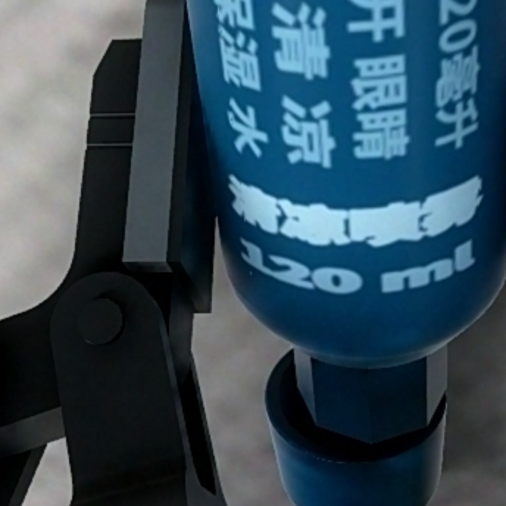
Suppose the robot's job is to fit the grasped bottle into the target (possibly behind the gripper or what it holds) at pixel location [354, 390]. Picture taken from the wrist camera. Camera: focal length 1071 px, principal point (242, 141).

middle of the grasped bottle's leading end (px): (371, 386)
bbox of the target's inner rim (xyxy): [279, 336, 432, 450]
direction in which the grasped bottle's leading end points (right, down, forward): [0.10, 0.83, 0.54]
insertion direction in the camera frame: [0.11, 0.83, 0.54]
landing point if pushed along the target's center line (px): (372, 400)
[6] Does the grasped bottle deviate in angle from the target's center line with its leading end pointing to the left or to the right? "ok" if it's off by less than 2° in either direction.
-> ok
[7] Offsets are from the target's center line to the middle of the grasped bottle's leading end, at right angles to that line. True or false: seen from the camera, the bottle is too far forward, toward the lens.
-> True
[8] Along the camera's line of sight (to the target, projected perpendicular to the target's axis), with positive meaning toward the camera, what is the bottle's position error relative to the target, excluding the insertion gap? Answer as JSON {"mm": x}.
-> {"mm": 2.2}
